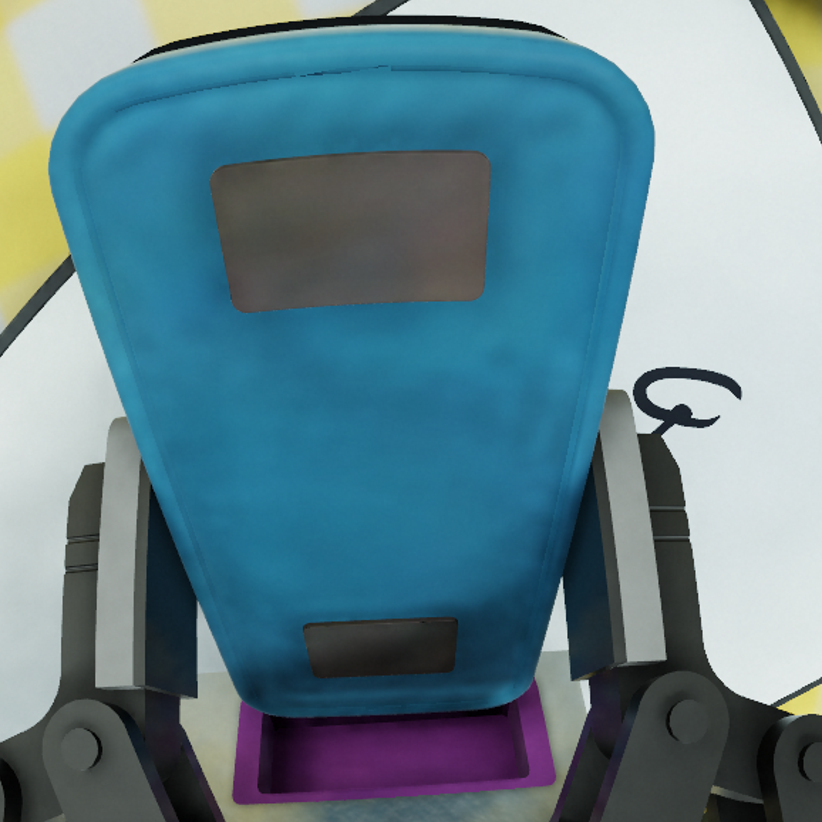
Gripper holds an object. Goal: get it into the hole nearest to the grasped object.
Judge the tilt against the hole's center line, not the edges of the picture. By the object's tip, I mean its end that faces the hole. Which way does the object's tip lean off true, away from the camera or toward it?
Away

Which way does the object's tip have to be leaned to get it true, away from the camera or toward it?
Toward

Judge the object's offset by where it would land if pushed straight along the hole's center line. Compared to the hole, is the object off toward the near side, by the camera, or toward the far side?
Toward the far side, 9.0 mm.

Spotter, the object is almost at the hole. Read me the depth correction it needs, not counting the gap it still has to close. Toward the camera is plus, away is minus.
+9.0 mm
